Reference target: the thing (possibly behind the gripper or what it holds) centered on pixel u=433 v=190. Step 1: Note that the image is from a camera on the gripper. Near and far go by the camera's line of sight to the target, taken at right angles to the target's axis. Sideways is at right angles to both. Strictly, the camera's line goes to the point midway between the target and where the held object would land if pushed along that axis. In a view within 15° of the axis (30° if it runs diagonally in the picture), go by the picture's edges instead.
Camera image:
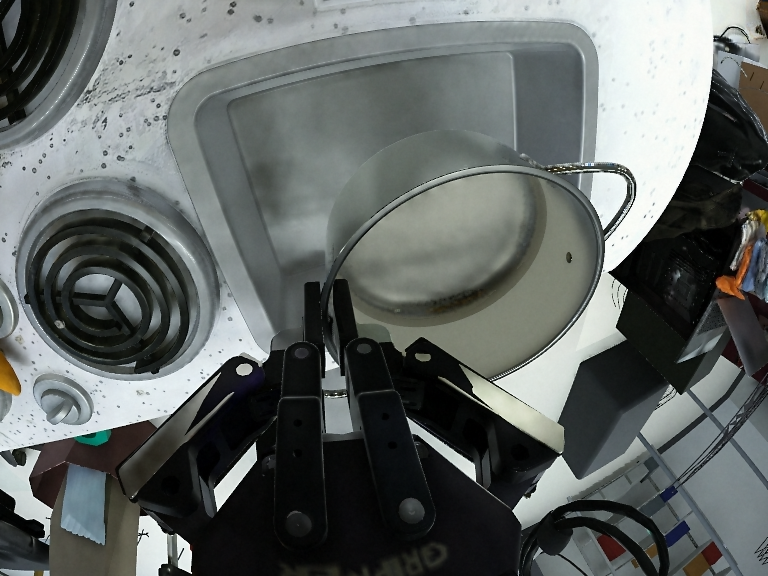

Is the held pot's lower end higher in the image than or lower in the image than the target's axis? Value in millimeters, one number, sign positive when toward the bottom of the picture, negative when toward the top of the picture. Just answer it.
+15

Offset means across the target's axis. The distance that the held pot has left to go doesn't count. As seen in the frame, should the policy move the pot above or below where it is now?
Above

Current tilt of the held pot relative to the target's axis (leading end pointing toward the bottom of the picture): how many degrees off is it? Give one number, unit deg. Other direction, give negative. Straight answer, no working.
-9

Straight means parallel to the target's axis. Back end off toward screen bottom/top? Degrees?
Toward screen bottom, 9°

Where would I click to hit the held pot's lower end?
(435, 229)

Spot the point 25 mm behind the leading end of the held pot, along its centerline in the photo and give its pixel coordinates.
(449, 257)

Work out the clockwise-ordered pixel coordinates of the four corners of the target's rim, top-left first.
(188, 104), (584, 43), (571, 255), (282, 348)

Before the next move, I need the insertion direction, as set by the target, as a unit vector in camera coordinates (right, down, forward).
[-0.28, -0.55, 0.79]

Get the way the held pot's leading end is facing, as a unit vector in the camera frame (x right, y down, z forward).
[-0.17, -0.65, 0.74]

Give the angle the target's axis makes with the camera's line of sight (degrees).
31

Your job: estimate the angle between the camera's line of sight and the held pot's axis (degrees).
37

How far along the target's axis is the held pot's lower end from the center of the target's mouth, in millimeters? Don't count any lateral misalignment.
19 mm

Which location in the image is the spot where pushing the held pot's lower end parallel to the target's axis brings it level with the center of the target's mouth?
(422, 215)

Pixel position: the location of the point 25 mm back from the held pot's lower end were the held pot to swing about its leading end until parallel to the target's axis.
(455, 251)
